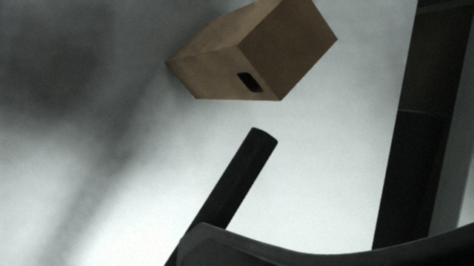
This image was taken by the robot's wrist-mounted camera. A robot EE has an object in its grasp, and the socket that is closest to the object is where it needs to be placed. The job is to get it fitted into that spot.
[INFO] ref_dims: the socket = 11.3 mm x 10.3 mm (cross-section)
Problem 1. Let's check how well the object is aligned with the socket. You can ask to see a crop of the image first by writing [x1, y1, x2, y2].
[140, 20, 340, 220]
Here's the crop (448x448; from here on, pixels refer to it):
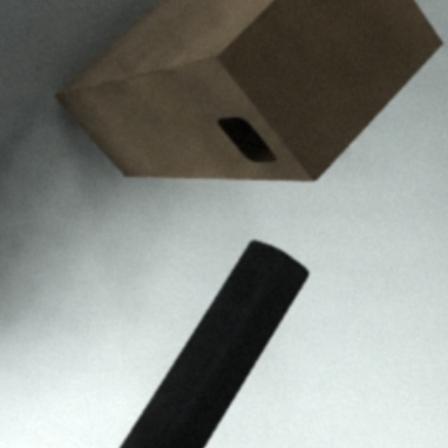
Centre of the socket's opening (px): (246, 140)
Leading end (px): (282, 254)
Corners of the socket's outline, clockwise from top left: (214, 119), (243, 116), (280, 162), (249, 162)
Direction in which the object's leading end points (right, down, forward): [0.53, -0.84, 0.09]
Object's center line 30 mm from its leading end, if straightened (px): (161, 386)
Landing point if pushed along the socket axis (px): (323, 209)
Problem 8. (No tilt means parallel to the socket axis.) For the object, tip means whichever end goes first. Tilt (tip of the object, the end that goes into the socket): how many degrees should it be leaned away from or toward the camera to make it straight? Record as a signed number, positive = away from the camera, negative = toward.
10°
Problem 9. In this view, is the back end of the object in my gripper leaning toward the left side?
No
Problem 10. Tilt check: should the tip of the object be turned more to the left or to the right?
right
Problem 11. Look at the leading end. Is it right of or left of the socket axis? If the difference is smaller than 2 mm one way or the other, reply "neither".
Right
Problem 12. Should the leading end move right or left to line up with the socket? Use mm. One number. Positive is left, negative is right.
17.7
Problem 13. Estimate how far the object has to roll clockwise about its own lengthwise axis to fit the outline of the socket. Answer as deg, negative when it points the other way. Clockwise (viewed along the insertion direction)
-5
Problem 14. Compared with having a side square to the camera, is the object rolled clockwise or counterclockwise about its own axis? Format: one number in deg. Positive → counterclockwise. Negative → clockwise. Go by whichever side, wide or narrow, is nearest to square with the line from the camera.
-33
